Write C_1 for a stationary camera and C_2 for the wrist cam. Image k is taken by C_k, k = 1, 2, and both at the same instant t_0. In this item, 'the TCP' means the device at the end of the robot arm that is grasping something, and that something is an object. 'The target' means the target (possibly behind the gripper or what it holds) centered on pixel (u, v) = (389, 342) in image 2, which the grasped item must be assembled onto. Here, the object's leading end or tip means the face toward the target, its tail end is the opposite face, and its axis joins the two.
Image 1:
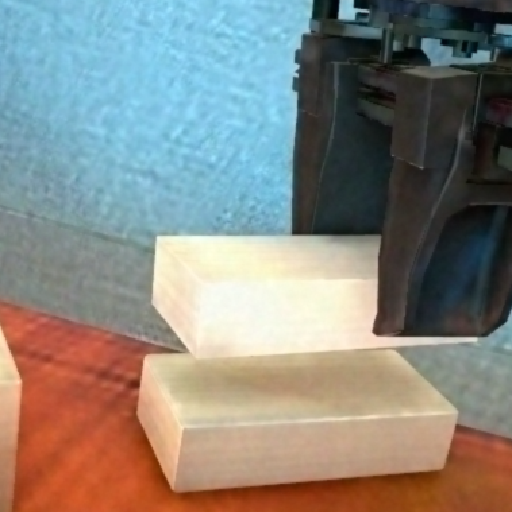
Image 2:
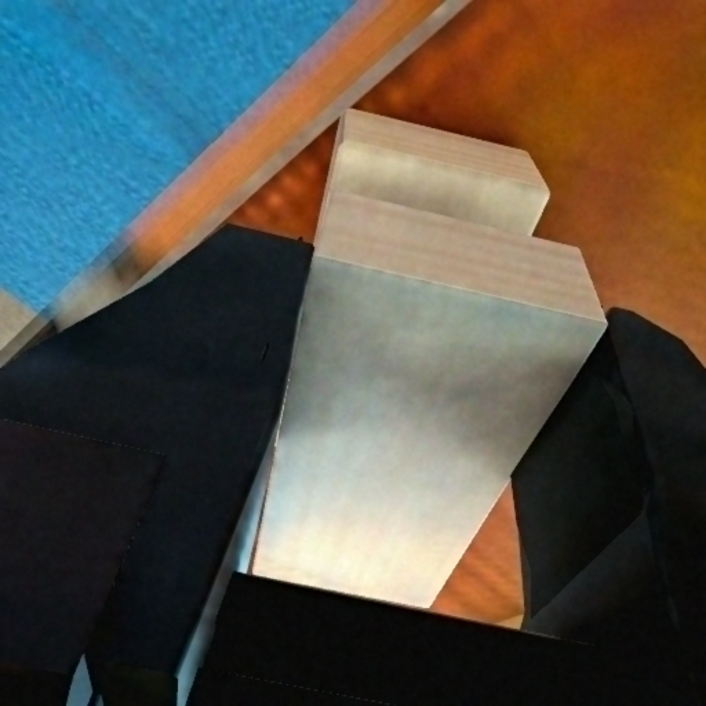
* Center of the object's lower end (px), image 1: [315, 322]
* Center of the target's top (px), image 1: [303, 382]
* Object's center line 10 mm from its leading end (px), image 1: [321, 276]
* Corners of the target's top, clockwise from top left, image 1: [141, 352], [395, 347], [463, 412], [182, 428]
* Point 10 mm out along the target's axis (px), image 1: [311, 339]
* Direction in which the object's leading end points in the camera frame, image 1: [-0.12, 0.94, 0.31]
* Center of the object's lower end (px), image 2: [391, 400]
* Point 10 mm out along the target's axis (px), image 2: [391, 383]
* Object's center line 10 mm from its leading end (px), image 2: [388, 453]
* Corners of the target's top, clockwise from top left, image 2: [337, 138], [556, 189], [422, 474], [271, 450]
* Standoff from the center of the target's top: 13.8 mm
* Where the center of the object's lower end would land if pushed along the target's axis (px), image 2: [388, 342]
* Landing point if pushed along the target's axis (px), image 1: [303, 382]
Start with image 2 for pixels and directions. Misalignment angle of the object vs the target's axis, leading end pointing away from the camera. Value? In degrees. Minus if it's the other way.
-1
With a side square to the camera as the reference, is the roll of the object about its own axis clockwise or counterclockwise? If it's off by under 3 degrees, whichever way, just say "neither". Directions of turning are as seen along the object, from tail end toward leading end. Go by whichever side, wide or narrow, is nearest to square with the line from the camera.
Clockwise
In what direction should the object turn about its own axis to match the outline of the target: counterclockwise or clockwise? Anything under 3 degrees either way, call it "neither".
neither
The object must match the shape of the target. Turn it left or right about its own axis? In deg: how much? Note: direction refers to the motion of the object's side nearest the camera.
Right, 1 degree
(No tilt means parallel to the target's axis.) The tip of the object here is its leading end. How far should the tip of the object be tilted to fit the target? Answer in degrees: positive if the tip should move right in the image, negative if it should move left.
-4°
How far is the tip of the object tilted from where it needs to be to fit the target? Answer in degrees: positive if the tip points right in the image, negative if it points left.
+4°
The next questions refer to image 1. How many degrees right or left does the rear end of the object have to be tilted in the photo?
4° right.
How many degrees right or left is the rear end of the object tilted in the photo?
4° left.
